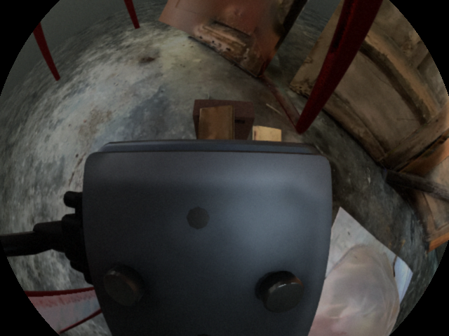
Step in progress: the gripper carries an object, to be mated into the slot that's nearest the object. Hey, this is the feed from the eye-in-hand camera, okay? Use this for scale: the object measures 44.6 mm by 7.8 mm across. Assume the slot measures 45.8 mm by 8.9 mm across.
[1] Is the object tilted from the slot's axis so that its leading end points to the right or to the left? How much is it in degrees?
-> 0.0°
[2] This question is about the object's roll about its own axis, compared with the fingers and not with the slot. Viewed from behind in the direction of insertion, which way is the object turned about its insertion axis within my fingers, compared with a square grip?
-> Anticlockwise
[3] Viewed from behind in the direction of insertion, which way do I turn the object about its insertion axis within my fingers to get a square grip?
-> Clockwise
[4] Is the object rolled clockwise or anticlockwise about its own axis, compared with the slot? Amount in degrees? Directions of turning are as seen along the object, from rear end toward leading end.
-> 14.4° anticlockwise
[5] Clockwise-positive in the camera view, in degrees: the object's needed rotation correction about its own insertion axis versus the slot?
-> 14.4°
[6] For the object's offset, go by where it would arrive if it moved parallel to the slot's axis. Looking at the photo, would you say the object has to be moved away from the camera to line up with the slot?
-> Yes
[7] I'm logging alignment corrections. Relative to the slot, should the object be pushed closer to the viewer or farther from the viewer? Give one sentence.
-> It should be pushed farther from the viewer.
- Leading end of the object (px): [217, 108]
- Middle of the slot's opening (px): [229, 121]
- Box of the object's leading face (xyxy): [200, 104, 234, 111]
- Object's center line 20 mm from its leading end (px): [216, 119]
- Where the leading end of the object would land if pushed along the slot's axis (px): [217, 107]
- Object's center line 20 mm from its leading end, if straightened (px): [216, 119]
